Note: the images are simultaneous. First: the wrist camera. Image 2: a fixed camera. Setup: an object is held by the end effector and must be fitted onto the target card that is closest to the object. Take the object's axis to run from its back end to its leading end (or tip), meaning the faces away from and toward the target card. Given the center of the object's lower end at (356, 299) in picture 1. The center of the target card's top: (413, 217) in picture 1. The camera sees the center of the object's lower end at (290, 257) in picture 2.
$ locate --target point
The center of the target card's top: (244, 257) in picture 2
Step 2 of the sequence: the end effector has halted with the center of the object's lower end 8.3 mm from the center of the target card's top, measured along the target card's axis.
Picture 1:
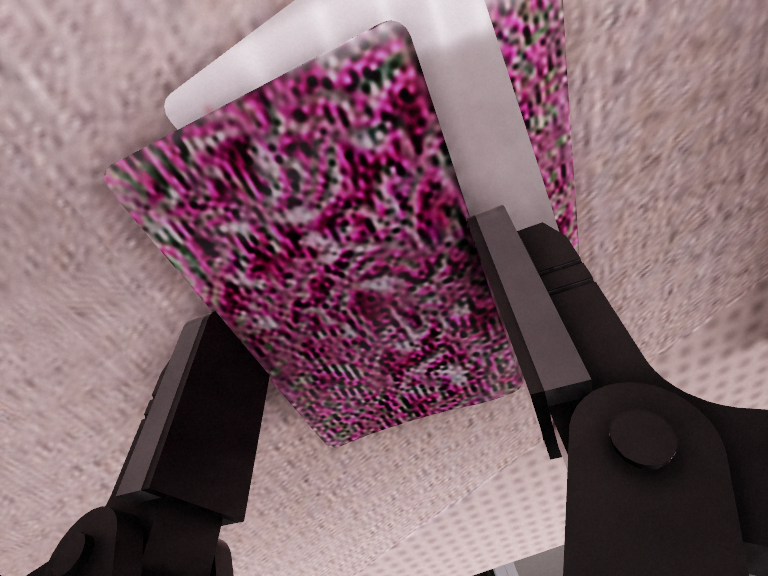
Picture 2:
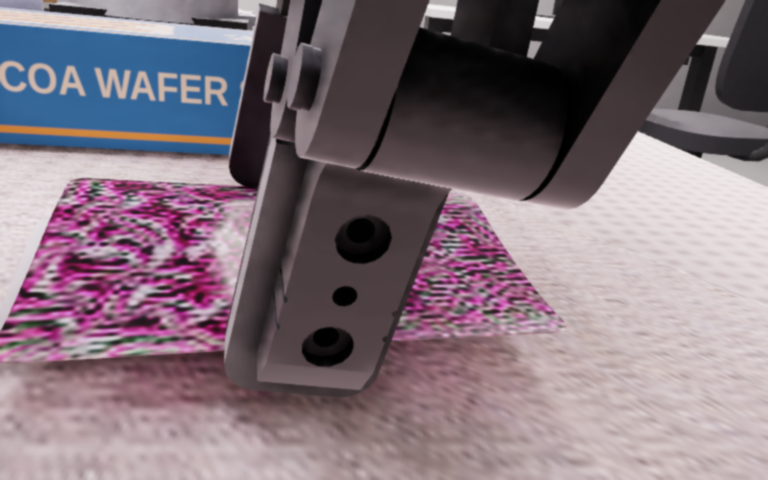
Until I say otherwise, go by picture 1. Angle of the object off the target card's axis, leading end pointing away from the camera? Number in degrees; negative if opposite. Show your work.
Leading end at (356, 299)
10 mm back along its center line: (354, 329)
If it were straight, that would be at (360, 327)
The difference has a component of 0.1 px farther from the camera
At about 4.01 px/mm, that's 0.1 / 4.01 = 0.0 mm
Its back end leans asin(0.0 / 10) = 0° that way
Answer: 0

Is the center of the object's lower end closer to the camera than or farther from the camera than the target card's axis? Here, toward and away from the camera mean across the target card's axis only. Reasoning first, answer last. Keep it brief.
Picture 1: leading end at (356, 299), target card at (413, 217)
Picture 2: leading end at (290, 257), target card at (244, 257)
Let g be the gap along the axis, d the offset away from picture 1's camera, and s the offset to the right in picture 1
s ≈ -17.5 mm
In picture 1 it looks 9.0 mm out along the axis: 0.43 g + 0.88 d + 0.21 s = 9.0
In picture 2 it looks 0.2 mm out along the axis: 0.92 g - 0.04 d + 0.4 s = 0.2
Solving: g = 8.3 mm, d = 10.4 mm
Answer: farther
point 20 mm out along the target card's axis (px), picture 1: (437, 260)
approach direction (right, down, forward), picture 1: [-0.15, -0.53, 0.83]
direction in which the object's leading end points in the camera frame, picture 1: [-0.02, -0.57, 0.82]
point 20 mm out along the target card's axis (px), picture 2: (247, 167)
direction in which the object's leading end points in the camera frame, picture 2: [-0.11, 0.87, 0.48]
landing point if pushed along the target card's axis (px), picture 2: (288, 296)
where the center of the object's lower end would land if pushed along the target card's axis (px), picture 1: (353, 279)
